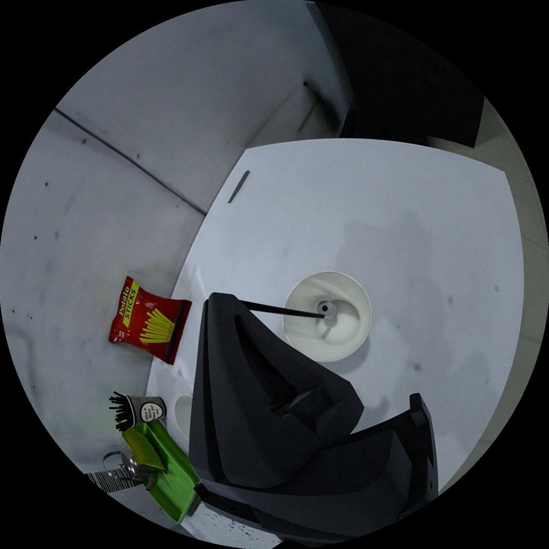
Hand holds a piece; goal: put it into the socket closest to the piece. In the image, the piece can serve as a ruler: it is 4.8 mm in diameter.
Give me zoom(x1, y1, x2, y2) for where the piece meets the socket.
zoom(270, 270, 370, 370)
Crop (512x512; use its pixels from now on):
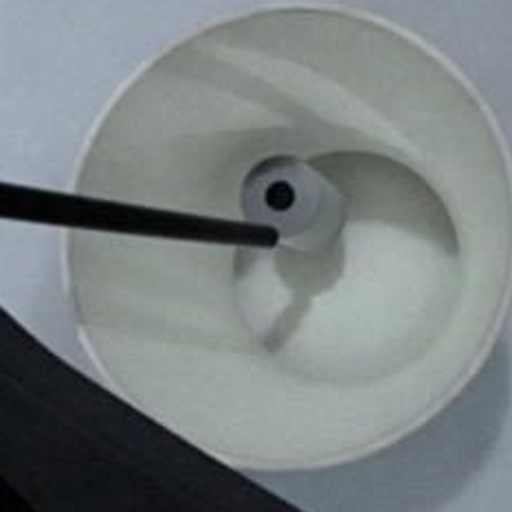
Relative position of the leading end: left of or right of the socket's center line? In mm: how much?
Left, 2.0 mm
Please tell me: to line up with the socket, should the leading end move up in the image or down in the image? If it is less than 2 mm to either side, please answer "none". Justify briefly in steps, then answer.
Leading end at [267, 237], socket at [279, 196]
Gap along the axis ≈ 3.9 mm
Pushed straight in, it lands at [272, 239]
Its miss has a component of 42.3 px down in the image
Scale that way ≈ 5.07 px/mm
Offset = 42.3 / 5.07 = 8.3 mm
Final answer: Up
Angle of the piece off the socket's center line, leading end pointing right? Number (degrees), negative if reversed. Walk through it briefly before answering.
Leading end at [267, 237]
50 mm back along its center line: [124, 218]
If it were straight, that would be at [190, 206]
The difference has a component of 68.7 px left
At about 6.51 px/mm, that's 68.7 / 6.51 = 10.6 mm
Its tail end leans asin(10.6 / 50) = 12° that way, so its leading end points right
Final answer: 12
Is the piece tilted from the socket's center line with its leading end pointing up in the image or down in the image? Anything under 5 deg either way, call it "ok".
ok
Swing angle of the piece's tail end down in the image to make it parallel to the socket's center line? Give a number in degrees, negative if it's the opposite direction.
-1
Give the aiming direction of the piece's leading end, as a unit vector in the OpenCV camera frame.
[0.63, 0.24, 0.74]
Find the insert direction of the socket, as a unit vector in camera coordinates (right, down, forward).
[0.45, 0.29, 0.84]
